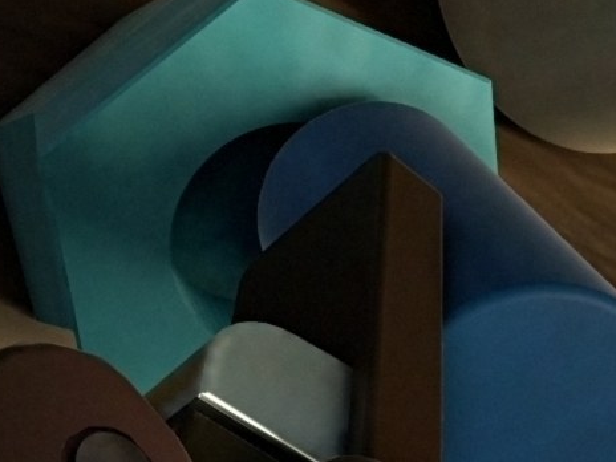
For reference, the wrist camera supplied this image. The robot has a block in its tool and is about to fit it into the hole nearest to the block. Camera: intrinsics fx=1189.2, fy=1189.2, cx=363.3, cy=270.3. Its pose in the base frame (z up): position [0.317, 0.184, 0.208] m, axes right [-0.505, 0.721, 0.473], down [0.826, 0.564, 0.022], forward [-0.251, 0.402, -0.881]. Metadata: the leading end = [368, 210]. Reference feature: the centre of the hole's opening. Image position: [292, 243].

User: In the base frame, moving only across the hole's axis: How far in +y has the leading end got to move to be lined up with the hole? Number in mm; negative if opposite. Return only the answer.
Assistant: -4
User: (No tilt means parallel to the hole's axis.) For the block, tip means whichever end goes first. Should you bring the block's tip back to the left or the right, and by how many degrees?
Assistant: The left, 3°
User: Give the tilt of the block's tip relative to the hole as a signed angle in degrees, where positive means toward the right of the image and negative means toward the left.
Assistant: +3°
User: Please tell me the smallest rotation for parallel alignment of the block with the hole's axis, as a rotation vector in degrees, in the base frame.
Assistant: [1, -5, 0]
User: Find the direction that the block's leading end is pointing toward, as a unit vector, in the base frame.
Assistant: [-0.43, -0.01, -0.90]
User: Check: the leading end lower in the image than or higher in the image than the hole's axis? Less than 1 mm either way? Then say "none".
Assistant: higher
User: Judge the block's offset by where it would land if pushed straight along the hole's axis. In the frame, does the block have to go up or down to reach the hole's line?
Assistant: It has to go down in the frame.
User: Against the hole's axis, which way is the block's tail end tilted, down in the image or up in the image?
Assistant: down
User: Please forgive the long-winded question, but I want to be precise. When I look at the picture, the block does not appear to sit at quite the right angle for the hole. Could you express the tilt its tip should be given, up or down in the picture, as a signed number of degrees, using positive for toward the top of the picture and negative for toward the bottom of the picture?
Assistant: -4°
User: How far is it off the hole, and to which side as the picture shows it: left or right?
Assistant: 10 mm to the right
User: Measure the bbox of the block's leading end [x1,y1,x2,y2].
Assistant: [255, 98, 477, 313]
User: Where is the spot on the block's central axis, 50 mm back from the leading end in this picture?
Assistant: [490, 393]
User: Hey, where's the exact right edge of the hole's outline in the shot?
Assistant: [408, 233]
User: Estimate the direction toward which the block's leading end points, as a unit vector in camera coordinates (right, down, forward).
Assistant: [-0.22, -0.38, 0.90]
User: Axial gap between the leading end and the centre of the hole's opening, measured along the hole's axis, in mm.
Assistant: 3 mm
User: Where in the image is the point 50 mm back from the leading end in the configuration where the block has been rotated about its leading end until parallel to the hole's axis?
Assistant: [519, 351]
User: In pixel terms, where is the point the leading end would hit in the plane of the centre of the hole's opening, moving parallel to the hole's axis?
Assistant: [361, 203]
